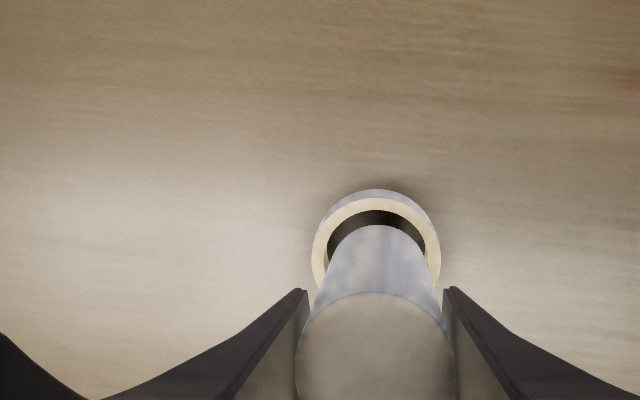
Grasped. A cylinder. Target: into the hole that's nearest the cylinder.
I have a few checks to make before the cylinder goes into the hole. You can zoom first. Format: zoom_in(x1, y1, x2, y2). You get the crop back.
zoom_in(200, 90, 510, 400)
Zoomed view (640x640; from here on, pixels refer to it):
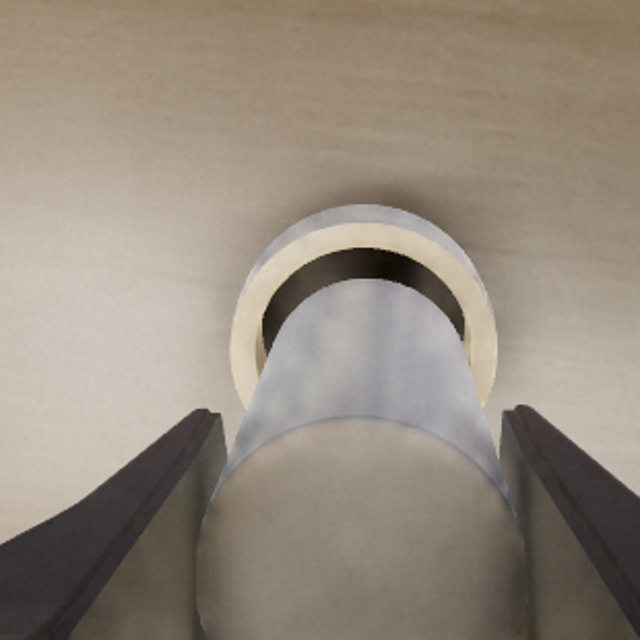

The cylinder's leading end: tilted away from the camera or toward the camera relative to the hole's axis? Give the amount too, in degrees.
Away, 5°

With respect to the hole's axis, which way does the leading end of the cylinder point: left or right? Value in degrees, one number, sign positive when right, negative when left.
1

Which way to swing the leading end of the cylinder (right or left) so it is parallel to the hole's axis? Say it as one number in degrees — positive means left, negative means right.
1

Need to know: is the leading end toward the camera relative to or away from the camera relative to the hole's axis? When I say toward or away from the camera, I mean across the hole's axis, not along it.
Away

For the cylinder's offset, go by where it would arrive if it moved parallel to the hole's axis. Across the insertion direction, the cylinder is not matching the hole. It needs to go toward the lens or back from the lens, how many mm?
Toward the lens, 1.7 mm.
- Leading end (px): (367, 375)
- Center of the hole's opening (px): (362, 352)
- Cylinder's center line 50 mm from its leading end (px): (365, 466)
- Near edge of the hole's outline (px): (360, 247)
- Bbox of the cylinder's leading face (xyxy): [268, 277, 467, 472]
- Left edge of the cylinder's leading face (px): (268, 377)
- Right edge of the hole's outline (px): (472, 350)
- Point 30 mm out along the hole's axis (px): (364, 417)
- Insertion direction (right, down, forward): [0.07, -0.20, 0.98]
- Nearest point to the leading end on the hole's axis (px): (363, 364)
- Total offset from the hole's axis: 1.8 mm
